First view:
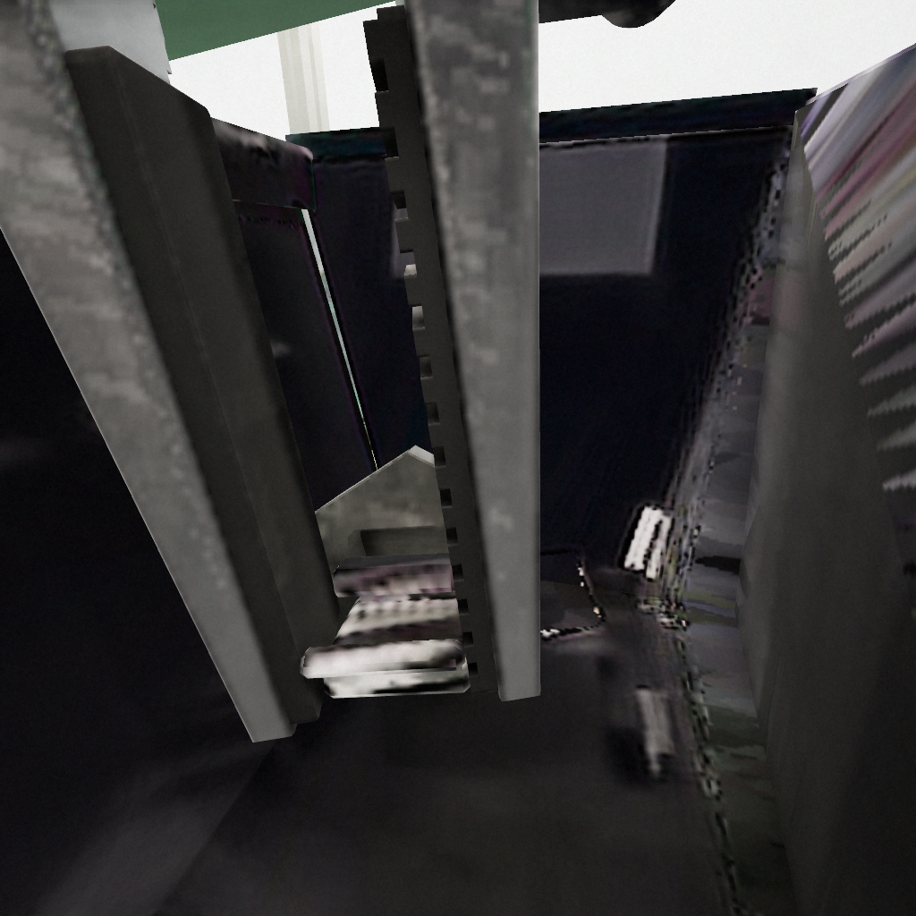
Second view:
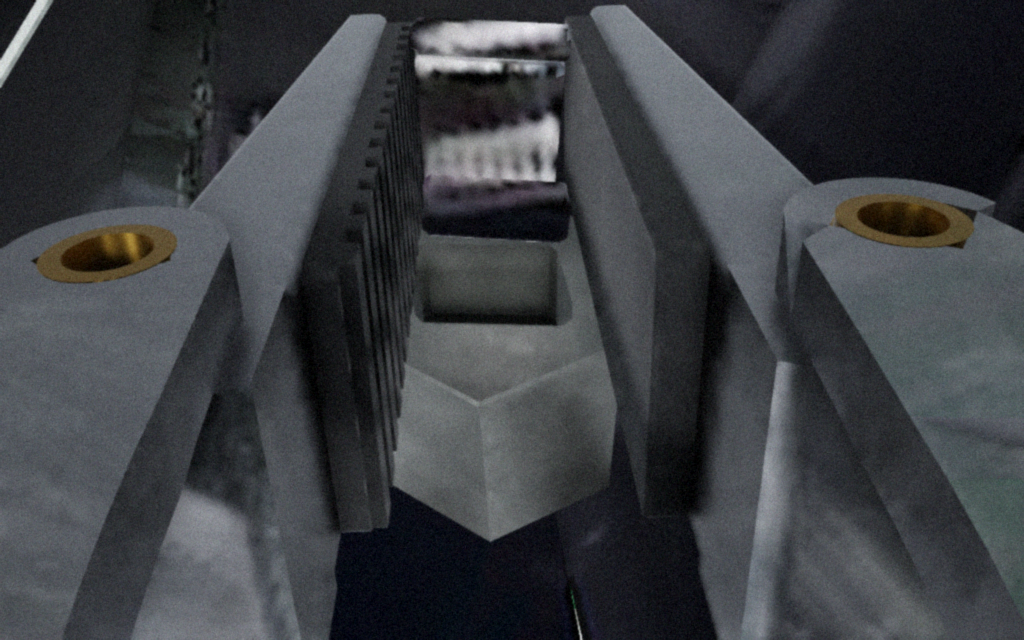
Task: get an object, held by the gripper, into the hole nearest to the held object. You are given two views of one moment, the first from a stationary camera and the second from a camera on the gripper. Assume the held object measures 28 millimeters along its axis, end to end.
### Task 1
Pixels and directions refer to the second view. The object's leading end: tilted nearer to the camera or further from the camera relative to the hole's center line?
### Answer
nearer
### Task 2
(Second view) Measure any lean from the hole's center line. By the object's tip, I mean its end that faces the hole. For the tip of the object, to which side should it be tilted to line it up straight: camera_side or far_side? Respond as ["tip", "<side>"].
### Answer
["tip", "far_side"]
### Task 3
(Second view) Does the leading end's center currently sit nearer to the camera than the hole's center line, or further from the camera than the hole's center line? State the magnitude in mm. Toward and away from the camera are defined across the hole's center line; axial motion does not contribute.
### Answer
nearer, 0.1 mm
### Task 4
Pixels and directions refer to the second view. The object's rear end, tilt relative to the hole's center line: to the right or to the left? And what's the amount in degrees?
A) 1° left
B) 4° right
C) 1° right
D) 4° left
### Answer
B
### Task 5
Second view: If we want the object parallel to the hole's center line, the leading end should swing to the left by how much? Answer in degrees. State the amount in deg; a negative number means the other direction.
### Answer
-4
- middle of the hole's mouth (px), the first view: (414, 568)
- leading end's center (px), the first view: (406, 588)
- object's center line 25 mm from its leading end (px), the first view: (381, 665)
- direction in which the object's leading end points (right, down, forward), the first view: [0.02, -0.10, 0.99]
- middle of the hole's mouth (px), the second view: (490, 282)
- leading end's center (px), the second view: (491, 217)
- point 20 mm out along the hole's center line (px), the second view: (483, 170)
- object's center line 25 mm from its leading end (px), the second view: (496, 43)
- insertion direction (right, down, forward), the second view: [0.02, 0.66, 0.75]
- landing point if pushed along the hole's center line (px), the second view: (494, 283)
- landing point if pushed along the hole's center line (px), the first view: (410, 568)
